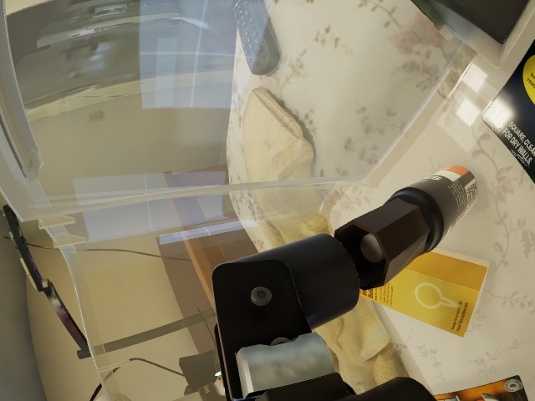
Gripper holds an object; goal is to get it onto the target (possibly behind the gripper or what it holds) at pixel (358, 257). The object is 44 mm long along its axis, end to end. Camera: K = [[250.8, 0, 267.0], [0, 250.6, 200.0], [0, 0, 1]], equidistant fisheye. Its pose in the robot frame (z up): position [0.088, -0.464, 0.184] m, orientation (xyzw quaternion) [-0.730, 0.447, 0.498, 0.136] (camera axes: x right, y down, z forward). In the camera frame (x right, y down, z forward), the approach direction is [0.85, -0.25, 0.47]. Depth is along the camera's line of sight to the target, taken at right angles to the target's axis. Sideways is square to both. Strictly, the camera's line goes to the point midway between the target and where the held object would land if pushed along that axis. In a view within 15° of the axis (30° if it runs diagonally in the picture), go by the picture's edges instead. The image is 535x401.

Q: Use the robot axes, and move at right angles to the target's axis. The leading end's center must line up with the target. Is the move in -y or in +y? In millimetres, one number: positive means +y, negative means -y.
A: -5.0
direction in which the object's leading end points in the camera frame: [0.91, -0.21, 0.37]
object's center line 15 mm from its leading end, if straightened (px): (302, 289)
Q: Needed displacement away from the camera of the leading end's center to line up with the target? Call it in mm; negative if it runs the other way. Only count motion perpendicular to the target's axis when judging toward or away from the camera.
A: -13.6
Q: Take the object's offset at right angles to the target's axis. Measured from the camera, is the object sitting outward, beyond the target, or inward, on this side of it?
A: Outward
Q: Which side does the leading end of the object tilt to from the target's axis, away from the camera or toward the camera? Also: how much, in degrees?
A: toward, 4.3°
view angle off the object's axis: 59.5°
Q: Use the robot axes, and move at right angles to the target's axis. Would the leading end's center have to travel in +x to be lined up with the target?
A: yes
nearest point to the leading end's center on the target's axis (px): (349, 262)
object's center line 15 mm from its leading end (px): (299, 286)
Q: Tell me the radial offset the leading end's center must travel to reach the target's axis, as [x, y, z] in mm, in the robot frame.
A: [12.6, -5.0, 0.0]
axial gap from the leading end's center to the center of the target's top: 5.1 mm
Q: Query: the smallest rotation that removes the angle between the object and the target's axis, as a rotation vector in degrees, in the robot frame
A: [7, 2, 0]
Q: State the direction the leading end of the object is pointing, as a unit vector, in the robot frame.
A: [0.03, -0.12, -0.99]
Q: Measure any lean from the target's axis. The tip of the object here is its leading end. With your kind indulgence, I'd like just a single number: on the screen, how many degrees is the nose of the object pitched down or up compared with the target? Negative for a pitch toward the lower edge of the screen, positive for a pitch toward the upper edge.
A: -5.4°
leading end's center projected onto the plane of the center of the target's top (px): (339, 268)
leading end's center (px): (331, 273)
